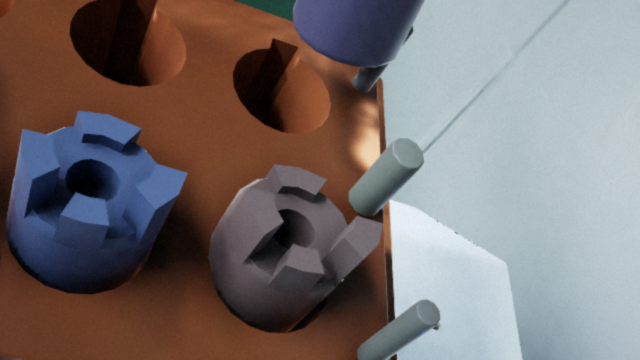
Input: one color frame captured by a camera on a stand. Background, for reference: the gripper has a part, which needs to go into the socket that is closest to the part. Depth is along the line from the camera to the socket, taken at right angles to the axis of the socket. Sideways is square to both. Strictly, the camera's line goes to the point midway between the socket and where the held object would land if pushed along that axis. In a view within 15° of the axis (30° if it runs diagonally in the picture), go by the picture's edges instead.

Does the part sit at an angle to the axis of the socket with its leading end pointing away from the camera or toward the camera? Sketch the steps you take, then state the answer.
If it were straight, the part would be seen about 53° from end-on
It's seen about 61° from end-on
Its back end leans 61 - 53 = 8° away from the camera, so its leading end points toward the camera
So: Toward

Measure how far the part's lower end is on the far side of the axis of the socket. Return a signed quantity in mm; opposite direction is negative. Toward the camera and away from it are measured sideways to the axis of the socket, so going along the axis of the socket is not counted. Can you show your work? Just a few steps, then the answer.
Leading end at (344, 35), socket at (283, 84)
Gap along the axis ≈ 20.9 mm
Pushed straight in, it lands at (311, 86)
Its miss has a component of 13.6 px away from the camera
Scale that way ≈ 2.44 px/mm
Offset = 13.6 / 2.44 = 5.6 mm
So: +5.6

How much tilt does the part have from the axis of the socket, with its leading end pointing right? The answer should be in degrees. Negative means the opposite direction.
+8

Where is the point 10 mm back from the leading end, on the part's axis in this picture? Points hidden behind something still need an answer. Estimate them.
(358, 2)

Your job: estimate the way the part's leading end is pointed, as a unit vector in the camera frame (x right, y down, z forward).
[-0.34, 0.69, 0.64]
